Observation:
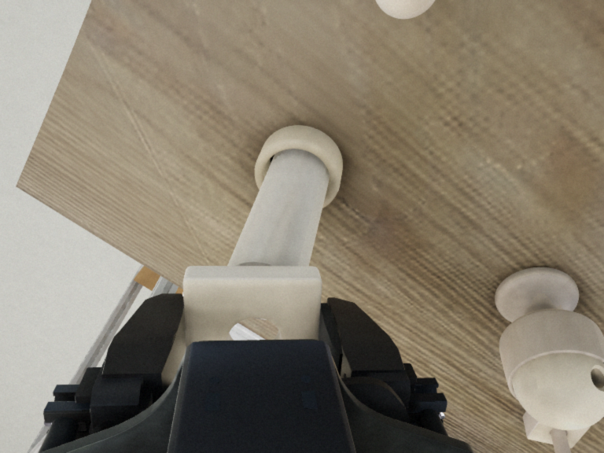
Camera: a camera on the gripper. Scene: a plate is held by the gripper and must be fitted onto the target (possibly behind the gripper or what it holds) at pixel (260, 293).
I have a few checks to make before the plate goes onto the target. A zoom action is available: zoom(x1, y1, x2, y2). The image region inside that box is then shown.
zoom(160, 223, 390, 453)
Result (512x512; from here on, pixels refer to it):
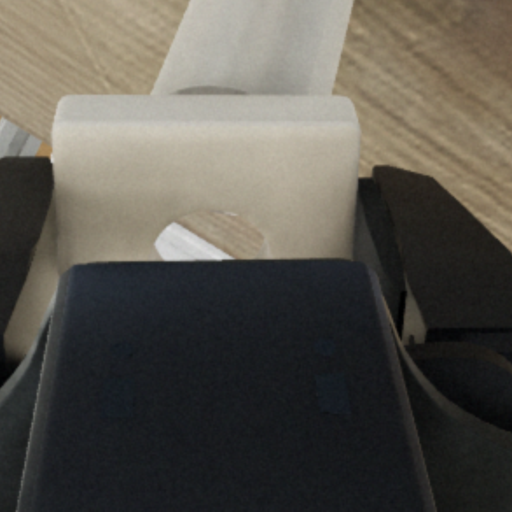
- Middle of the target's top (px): [223, 156]
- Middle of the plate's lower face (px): [206, 225]
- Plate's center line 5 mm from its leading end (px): [207, 243]
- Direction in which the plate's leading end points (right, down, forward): [-0.10, -0.37, 0.92]
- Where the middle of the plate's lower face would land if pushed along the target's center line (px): [224, 166]
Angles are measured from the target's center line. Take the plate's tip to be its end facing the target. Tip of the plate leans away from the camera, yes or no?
Yes
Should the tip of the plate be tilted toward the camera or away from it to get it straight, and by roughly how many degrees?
Toward the camera, 19°
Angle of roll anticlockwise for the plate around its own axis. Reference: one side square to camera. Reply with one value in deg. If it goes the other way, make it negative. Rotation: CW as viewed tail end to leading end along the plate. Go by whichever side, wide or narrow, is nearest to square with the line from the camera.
-2
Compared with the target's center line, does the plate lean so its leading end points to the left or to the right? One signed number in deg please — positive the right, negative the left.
-10
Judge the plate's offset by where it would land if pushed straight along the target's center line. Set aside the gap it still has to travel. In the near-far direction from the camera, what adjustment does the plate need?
Move it nearer the camera.
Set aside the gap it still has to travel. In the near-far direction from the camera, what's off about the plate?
It's too far from the camera.
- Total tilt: 21 deg
